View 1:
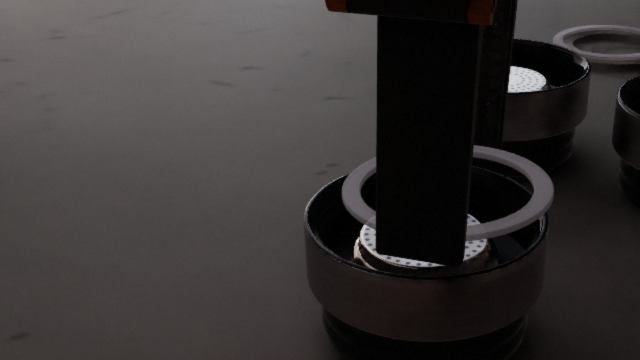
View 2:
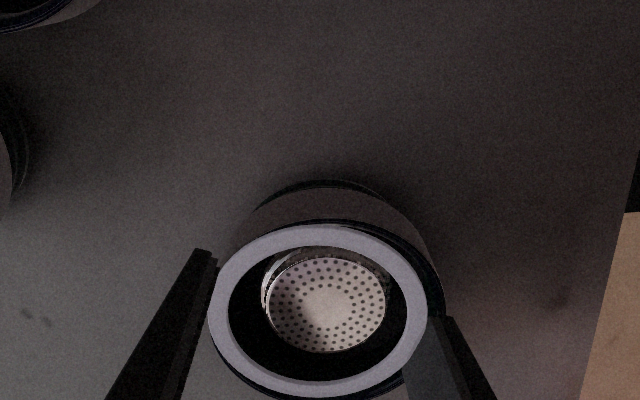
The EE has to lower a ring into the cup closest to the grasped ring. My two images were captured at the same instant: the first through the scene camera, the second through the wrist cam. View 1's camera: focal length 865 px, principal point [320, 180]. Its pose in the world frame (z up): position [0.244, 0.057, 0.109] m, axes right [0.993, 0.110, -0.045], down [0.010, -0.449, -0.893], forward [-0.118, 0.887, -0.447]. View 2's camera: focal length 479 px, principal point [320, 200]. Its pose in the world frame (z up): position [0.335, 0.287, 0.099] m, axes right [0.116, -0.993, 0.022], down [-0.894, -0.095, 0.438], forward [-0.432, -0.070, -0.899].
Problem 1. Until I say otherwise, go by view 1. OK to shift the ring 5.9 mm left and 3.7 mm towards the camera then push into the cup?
Yes. It's already straight, so go ahead.
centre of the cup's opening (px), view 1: [424, 212]
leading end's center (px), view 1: [445, 191]
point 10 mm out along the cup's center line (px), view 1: [424, 180]
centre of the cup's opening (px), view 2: [327, 323]
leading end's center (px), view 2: [317, 317]
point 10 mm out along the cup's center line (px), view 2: [328, 348]
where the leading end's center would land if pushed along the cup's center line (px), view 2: [317, 305]
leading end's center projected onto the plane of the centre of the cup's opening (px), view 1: [445, 206]
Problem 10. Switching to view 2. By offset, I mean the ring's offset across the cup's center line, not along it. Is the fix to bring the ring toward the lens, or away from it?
Away from the lens, 6.5 mm.
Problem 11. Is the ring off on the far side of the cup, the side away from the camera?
No
